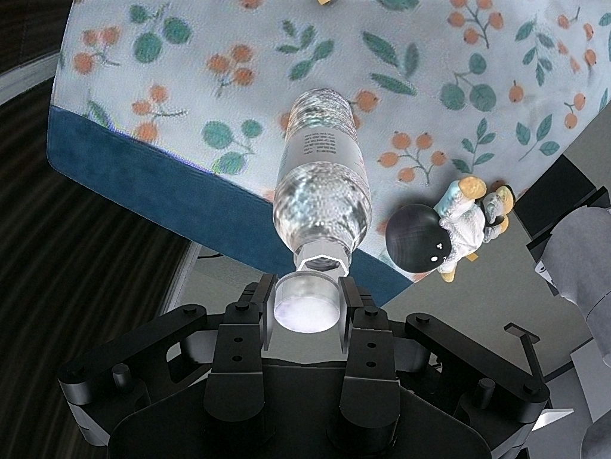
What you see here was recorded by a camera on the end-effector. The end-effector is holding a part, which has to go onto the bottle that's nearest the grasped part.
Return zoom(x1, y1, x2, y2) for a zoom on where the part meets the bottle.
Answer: zoom(220, 200, 370, 350)
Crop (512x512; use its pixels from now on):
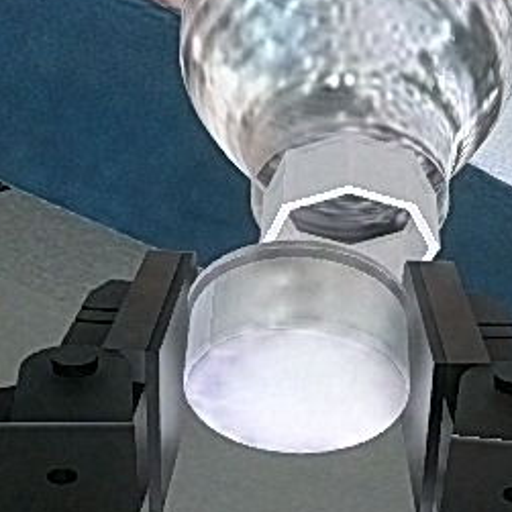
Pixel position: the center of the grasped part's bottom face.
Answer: (298, 315)
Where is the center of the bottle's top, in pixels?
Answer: (349, 248)
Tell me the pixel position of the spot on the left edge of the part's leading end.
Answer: (186, 312)
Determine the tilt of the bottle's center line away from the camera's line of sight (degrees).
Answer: 49
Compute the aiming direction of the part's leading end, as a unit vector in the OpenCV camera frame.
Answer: [0.03, -0.64, 0.77]
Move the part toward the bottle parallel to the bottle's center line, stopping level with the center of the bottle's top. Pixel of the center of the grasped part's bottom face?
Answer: (301, 259)
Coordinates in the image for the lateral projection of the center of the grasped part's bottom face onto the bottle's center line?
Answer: (349, 304)
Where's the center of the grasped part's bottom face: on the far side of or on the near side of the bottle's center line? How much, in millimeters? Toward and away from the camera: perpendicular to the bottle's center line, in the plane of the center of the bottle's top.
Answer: 2.7 mm to the far side
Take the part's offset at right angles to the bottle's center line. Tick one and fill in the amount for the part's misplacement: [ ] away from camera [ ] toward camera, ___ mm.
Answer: Away from camera, 2.7 mm
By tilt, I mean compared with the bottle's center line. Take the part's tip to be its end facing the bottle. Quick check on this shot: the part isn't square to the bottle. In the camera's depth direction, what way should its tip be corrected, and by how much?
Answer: Toward the camera, 2°
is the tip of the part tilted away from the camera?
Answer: yes
